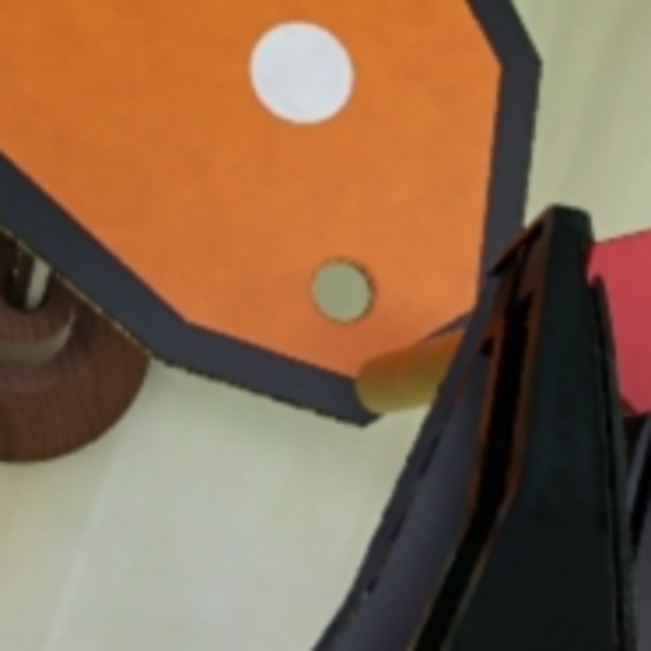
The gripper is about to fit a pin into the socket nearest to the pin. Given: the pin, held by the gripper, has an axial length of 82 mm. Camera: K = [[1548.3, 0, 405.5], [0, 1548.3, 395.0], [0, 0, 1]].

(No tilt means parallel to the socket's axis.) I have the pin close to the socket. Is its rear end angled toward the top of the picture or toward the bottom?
Bottom

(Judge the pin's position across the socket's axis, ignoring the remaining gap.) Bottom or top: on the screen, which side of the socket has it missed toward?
bottom

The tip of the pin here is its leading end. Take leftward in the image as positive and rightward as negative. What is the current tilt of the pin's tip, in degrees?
3°

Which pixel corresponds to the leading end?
[380, 385]

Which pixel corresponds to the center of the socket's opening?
[343, 289]

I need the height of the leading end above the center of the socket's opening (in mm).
28 mm

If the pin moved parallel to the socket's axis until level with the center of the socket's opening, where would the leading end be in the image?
[335, 411]
